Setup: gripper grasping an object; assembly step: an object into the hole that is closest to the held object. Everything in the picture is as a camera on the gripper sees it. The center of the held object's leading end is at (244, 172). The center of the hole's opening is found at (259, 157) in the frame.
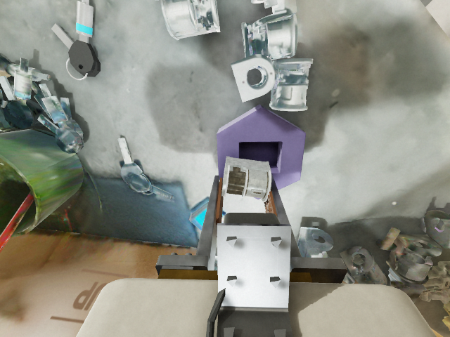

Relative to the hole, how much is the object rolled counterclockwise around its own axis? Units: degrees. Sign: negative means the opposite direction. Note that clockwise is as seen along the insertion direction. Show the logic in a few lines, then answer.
Across its leading end, its midline runs from (224, 169) to (264, 174)
Matched to the hole, that would run from (224, 172) to (265, 172)
So it's rolled about 9° clockwise
Answer: -9
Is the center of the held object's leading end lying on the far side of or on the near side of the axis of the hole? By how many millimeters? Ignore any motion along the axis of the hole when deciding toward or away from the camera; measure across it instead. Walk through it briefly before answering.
Leading end at (244, 172), hole at (259, 157)
Gap along the axis ≈ 5.9 mm
Pushed straight in, it lands at (244, 169)
Its miss has a component of 9.5 px to the far side
Scale that way ≈ 1.02 px/mm
Offset = 9.5 / 1.02 = 9.3 mm
Answer: Far side, 9.3 mm
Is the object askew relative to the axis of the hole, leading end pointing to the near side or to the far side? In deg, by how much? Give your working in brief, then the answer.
If it were straight, the object would be seen about 24° from end-on
It's seen about 33° from end-on
Its tail end leans 33 - 24 = 9° to the far side, so its leading end points to the near side
Answer: Near side, 9°
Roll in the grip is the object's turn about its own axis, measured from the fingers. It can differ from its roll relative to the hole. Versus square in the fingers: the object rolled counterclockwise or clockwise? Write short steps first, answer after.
Across its leading end, its midline runs from (224, 169) to (264, 174)
Square in the fingers, that would run from (224, 172) to (265, 172)
So it's rolled about 9° clockwise
Answer: Clockwise
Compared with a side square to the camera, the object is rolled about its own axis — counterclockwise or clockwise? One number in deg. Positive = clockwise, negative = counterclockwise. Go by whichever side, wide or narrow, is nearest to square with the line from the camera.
+13
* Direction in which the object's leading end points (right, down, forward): [0.05, -0.53, 0.85]
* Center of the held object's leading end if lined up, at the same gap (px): (260, 160)
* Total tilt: 9°
